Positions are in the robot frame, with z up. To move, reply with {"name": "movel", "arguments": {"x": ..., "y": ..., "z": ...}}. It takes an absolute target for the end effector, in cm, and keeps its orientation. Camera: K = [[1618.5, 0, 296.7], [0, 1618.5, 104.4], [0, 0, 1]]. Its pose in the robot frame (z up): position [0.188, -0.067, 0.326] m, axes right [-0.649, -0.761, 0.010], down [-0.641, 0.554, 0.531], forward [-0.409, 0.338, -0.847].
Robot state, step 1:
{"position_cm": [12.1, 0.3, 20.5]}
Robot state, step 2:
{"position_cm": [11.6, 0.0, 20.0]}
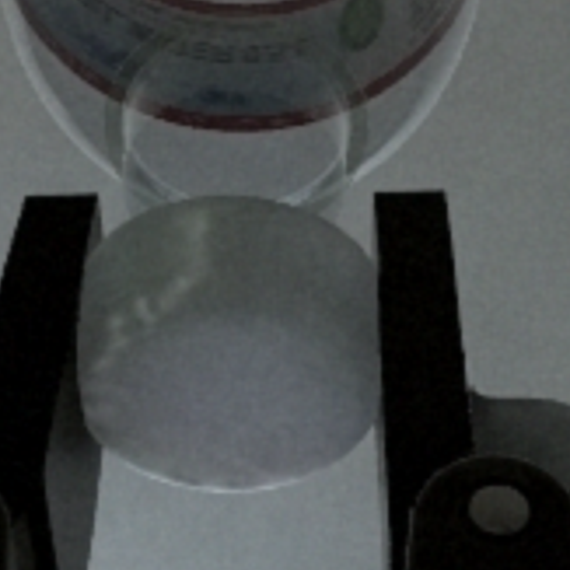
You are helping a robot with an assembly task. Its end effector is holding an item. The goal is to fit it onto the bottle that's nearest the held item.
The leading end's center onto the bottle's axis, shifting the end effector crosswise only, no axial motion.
{"name": "movel", "arguments": {"x": 11.8, "y": -0.2, "z": 20.0}}
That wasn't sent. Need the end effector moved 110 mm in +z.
{"name": "movel", "arguments": {"x": 11.6, "y": 0.0, "z": 31.0}}
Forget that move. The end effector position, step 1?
[12.1, 0.3, 20.5]
